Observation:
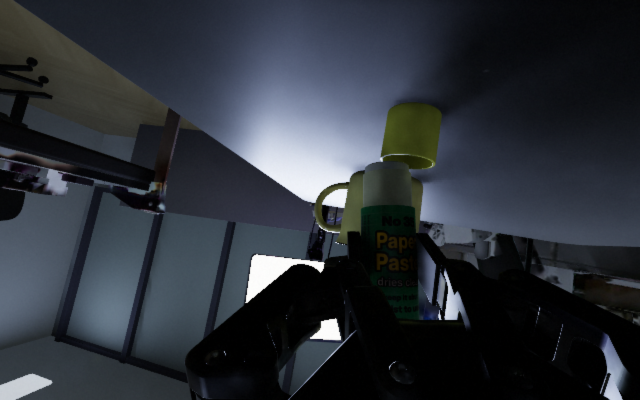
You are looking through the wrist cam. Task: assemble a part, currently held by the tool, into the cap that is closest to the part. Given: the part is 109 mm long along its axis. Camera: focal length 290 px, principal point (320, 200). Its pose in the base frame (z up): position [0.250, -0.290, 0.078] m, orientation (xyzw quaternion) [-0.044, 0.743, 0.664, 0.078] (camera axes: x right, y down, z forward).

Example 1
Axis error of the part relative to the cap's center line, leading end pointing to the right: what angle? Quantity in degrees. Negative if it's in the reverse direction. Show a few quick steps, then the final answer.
Leading end at (386, 167)
50 mm back along its center line: (388, 254)
If it were straight, that would be at (373, 253)
The difference has a component of 15.4 px to the right
At about 1.85 px/mm, that's 15.4 / 1.85 = 8.3 mm
Its rear end leans asin(8.3 / 50) = 10° that way, so its leading end points to the left
Answer: -10
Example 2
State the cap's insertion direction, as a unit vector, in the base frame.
[0.00, 0.00, -1.00]
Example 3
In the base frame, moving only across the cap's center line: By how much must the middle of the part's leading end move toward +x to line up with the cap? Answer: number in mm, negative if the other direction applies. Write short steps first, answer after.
Move to the right ≈ 11.0 mm, along [-0.98, -0.18, 0.00]
Move further from the camera ≈ -0.5 mm, along [-0.18, 0.98, 0.00]
x: 11.0 × -0.98 + -0.5 × -0.18 = -10.7 mm
Answer: -10.7
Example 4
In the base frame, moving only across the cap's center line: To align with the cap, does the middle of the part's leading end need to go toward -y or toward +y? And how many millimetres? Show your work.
Move to the right ≈ 11.0 mm, along [-0.98, -0.18, 0.00]
Move further from the camera ≈ -0.5 mm, along [-0.18, 0.98, 0.00]
y: 11.0 × -0.18 + -0.5 × 0.98 = -2.5 mm
Answer: 2.5 mm -y
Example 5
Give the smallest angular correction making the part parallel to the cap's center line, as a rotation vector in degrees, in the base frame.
[-4, 9, 0]
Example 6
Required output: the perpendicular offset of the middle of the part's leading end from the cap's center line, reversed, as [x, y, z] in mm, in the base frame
[-10.8, -2.5, 0.0]
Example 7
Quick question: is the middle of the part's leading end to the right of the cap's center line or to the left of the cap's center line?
left
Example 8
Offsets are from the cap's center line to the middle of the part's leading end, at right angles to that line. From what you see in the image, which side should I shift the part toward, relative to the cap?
The right
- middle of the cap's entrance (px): (407, 162)
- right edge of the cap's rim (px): (432, 165)
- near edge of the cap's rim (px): (409, 155)
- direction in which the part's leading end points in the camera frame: [0.02, -0.98, 0.18]
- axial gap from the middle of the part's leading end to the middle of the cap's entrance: 4.0 mm
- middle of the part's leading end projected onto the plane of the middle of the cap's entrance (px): (387, 160)
